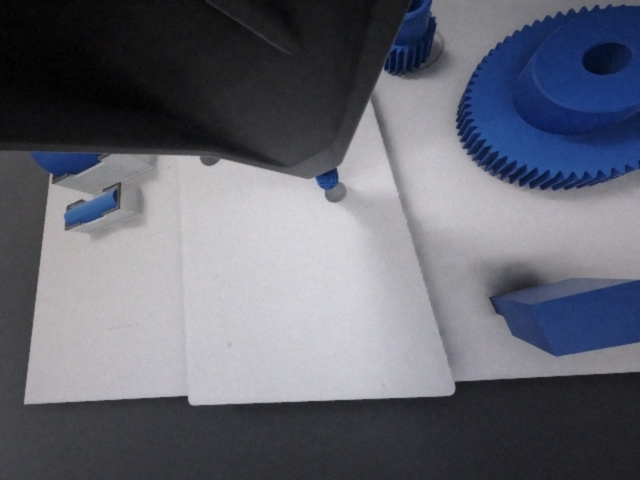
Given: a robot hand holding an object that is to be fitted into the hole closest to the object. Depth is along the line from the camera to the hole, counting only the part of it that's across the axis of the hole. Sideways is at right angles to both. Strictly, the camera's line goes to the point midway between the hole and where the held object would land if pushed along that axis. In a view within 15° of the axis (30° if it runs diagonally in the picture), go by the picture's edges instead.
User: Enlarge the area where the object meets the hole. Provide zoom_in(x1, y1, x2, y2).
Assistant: zoom_in(280, 130, 380, 230)
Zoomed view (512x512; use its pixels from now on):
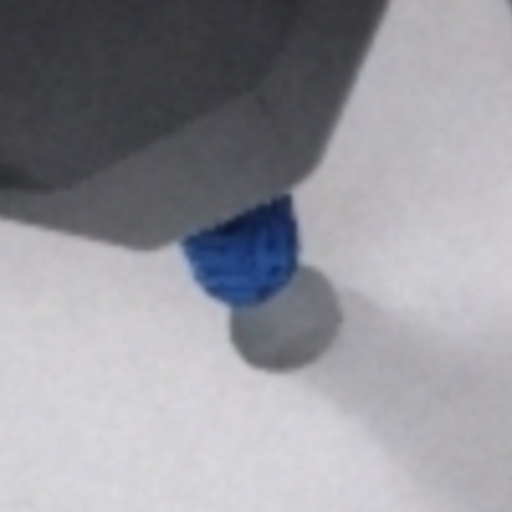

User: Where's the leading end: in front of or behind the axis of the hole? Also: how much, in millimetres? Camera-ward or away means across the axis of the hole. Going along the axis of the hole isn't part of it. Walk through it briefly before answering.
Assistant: Leading end at [245, 254], hole at [283, 316]
Gap along the axis ≈ 6.1 mm
Pushed straight in, it lands at [265, 288]
Its miss has a component of 34.0 px away from the viewer
Scale that way ≈ 11.35 px/mm
Offset = 34.0 / 11.35 = 3.0 mm
Answer: Behind, 3.0 mm
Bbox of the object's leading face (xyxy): [191, 202, 300, 307]
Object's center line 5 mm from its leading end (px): [235, 222]
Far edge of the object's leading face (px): [219, 210]
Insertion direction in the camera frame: [0.30, 0.15, 0.94]
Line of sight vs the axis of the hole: 26°
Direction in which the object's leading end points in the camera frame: [0.18, 0.16, 0.97]
